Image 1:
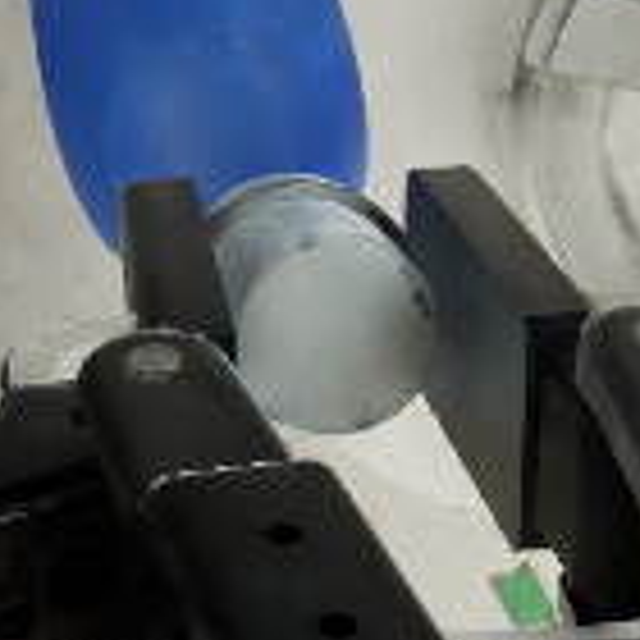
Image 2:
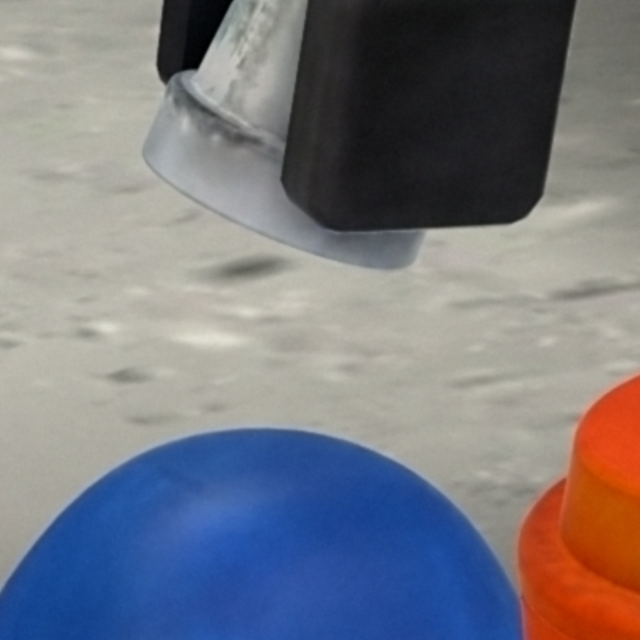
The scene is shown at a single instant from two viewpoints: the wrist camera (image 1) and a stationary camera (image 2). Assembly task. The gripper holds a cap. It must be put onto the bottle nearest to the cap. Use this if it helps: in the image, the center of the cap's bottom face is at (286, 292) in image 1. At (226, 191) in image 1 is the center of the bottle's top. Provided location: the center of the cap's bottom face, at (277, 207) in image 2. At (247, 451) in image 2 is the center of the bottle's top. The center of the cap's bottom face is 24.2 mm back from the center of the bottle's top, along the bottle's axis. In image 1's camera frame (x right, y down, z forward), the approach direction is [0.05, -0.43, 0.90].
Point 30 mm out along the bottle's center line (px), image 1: (254, 319)
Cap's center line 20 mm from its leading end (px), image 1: (326, 327)
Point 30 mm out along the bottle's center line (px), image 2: (263, 128)
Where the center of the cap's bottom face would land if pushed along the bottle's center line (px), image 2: (264, 468)
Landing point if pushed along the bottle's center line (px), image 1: (260, 192)
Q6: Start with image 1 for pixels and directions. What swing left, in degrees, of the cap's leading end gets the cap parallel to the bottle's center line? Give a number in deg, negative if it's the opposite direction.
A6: -7
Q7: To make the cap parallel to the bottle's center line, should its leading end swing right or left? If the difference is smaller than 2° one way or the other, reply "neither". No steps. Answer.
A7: Right
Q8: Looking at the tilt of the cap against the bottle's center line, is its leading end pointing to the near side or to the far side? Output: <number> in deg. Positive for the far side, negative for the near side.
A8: +19
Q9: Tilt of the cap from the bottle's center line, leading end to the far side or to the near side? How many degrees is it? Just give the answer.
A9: Far side, 19°
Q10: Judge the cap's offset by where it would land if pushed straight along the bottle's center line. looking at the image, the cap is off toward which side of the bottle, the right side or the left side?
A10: the right side
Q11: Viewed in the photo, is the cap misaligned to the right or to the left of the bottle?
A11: Right
